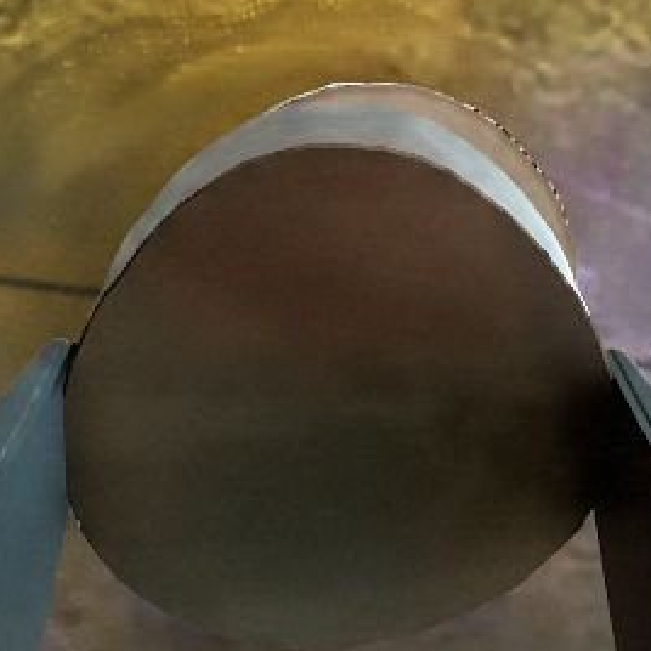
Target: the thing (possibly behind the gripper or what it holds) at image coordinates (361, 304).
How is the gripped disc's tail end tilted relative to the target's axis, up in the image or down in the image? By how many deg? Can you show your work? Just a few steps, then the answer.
Leading end at (335, 343)
10 mm back along its center line: (335, 385)
If it were straight, that would be at (337, 365)
The difference has a component of 19.9 px down in the image
At about 8.04 px/mm, that's 19.9 / 8.04 = 2.5 mm
Its tail end leans asin(2.5 / 10) = 14° that way, so its leading end points up in the image
Answer: 14° down
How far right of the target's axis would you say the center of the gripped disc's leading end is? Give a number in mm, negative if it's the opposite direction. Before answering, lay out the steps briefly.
Leading end at (335, 343), target at (361, 304)
Gap along the axis ≈ 22.1 mm
Pushed straight on, it lands at (332, 305)
Its miss has a component of 28.8 px left
Scale that way ≈ 6.6 px/mm
Offset = 28.8 / 6.6 = 4.4 mm
Answer: -4.4
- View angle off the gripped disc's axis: 30°
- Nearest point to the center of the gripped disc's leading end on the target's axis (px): (369, 343)
